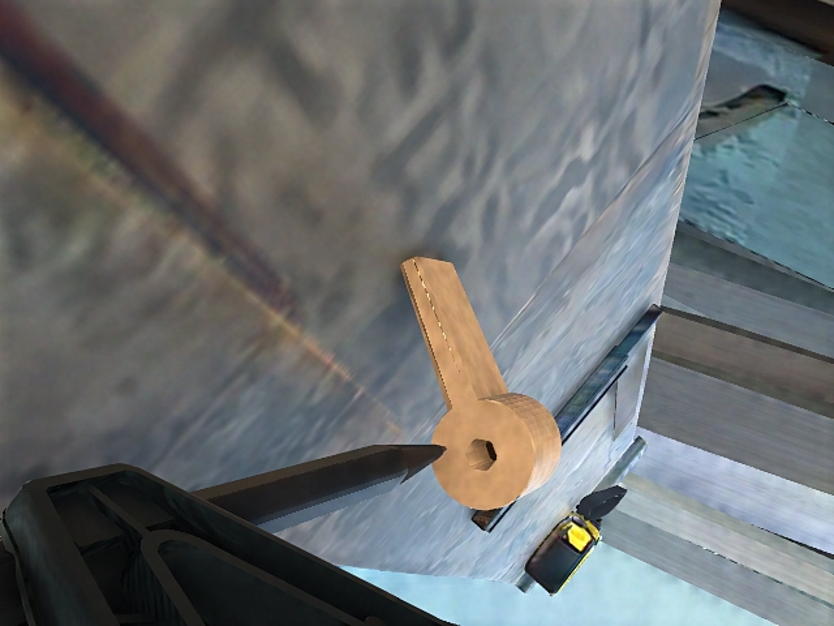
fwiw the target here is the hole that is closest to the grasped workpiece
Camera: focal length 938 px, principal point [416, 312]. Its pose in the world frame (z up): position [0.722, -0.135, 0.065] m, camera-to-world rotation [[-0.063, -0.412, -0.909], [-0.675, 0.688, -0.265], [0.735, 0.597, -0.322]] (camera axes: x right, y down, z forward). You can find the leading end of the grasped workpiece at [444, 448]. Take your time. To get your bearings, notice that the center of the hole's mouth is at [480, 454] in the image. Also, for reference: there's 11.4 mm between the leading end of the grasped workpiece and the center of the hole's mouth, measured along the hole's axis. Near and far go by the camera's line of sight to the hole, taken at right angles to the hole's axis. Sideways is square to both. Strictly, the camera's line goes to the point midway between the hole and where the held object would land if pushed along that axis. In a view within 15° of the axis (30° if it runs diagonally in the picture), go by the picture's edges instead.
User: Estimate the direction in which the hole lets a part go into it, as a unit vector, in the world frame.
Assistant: [-0.87, -0.49, 0.00]
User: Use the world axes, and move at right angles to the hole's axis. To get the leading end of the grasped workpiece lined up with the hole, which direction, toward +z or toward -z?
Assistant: +z
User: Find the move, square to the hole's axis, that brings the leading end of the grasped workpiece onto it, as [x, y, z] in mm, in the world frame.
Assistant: [-0.1, 0.1, 3.5]
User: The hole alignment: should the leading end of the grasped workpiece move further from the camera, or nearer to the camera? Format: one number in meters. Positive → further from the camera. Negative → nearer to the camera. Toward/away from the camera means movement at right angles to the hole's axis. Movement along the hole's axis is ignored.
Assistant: -0.0018
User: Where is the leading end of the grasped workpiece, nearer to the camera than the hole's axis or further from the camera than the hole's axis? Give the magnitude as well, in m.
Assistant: 0.0018 m further
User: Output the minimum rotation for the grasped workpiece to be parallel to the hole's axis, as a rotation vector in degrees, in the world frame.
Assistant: [1, -2, -3]
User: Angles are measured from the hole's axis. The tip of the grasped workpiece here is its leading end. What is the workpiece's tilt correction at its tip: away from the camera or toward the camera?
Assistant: The tip needs 3.8° away from the camera.
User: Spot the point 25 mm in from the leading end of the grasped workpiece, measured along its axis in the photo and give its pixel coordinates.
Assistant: [373, 470]
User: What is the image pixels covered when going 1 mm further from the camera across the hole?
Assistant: 5.2
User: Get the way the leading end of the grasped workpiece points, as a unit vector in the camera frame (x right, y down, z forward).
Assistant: [0.45, 0.00, 0.90]
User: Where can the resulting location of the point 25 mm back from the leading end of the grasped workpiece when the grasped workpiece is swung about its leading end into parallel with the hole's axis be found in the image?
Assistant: [383, 468]
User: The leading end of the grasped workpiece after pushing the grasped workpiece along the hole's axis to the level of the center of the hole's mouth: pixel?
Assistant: [466, 441]
